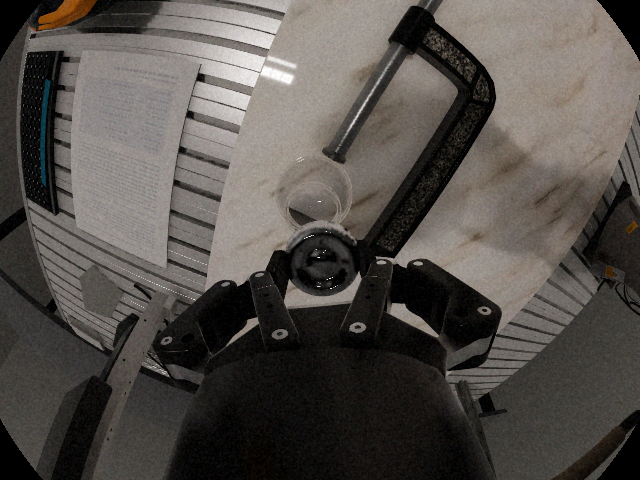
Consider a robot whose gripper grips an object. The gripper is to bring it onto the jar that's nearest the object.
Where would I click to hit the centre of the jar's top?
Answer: [312, 215]
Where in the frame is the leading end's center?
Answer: [322, 256]
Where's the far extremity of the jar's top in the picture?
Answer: [312, 240]
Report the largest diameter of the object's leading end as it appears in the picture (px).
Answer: 74 px
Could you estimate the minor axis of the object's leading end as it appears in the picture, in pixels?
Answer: 68 px
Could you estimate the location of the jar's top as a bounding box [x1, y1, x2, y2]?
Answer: [283, 188, 341, 240]
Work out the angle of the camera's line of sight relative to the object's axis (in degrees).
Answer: 23°
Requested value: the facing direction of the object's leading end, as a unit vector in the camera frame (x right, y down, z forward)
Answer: [0.01, -0.32, 0.95]
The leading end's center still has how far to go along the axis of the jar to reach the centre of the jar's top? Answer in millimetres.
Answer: 41 mm
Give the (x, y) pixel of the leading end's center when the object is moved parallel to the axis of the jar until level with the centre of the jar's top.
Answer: [321, 228]
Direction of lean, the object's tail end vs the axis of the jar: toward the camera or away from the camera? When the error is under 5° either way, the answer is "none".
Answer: Toward
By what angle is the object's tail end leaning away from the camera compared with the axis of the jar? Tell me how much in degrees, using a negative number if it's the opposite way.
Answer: -13
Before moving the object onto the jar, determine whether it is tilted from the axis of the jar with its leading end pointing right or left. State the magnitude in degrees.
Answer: Right, 1°
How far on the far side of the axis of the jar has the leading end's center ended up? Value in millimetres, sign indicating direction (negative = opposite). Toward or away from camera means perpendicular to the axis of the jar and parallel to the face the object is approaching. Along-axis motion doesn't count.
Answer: 12
